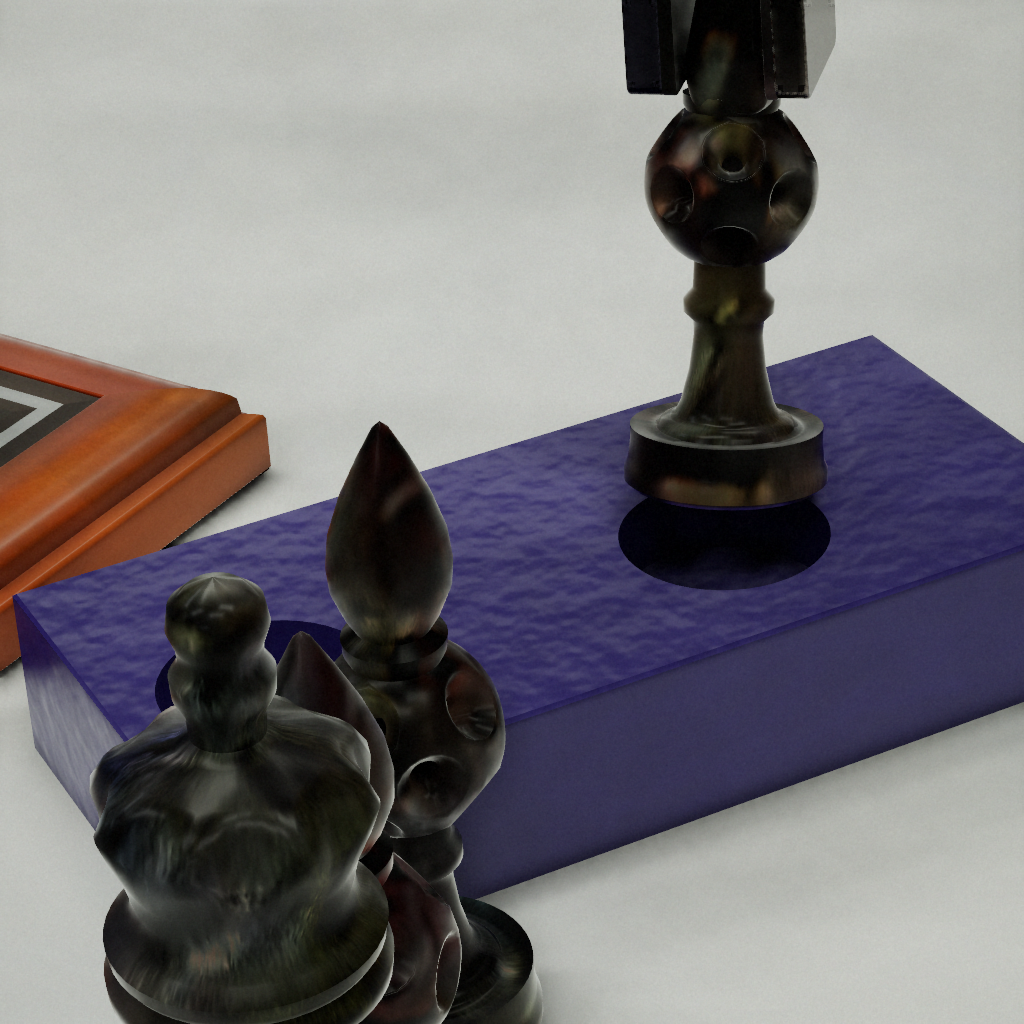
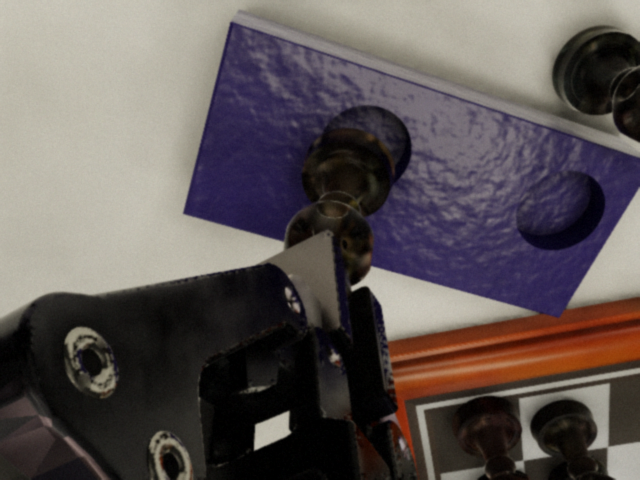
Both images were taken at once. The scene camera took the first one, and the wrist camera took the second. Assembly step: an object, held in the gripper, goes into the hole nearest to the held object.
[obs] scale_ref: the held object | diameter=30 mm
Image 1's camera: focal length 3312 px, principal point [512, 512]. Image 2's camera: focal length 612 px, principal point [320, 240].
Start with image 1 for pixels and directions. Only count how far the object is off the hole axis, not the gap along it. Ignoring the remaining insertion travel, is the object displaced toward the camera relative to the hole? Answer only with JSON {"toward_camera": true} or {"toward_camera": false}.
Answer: {"toward_camera": false}

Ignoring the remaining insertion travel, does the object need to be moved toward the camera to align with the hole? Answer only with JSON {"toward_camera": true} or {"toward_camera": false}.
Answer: {"toward_camera": true}

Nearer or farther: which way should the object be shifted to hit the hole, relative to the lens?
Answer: Nearer

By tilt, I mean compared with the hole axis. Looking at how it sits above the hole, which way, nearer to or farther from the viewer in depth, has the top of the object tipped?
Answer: Away from the viewer

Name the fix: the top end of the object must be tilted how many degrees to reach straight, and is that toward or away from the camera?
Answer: 14 degrees toward the camera

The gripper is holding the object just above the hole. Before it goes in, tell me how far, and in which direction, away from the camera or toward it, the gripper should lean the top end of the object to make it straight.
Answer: 14 degrees, toward the camera

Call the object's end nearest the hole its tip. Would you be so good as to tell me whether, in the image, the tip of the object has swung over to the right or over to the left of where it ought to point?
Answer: It has swung 2° over to the left.

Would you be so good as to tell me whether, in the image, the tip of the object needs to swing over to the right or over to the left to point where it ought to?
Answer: It needs to swing 2° over to the right.

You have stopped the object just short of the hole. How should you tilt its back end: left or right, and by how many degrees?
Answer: Left, 2°
